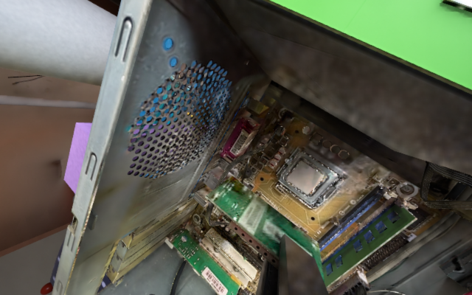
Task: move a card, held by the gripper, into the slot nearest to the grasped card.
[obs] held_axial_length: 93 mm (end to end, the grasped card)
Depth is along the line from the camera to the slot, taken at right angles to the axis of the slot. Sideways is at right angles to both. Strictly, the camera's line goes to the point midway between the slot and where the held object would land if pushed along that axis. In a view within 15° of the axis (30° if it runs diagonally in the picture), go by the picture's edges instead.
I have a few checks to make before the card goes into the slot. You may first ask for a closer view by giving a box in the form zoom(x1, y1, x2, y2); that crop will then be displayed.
zoom(100, 60, 330, 290)
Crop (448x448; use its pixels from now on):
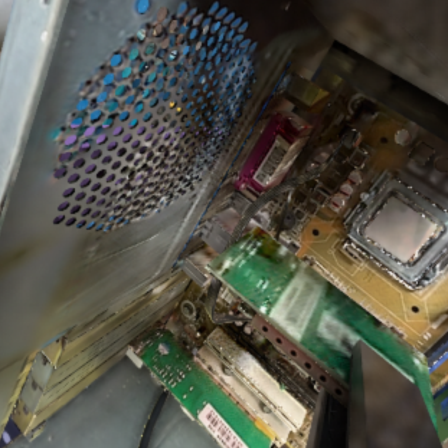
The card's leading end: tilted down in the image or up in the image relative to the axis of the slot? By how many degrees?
down, 1°
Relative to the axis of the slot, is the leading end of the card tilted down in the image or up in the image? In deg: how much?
down, 1°
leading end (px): (230, 249)
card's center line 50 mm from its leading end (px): (326, 328)
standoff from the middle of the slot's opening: 62 mm
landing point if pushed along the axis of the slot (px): (135, 167)
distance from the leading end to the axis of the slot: 3 mm
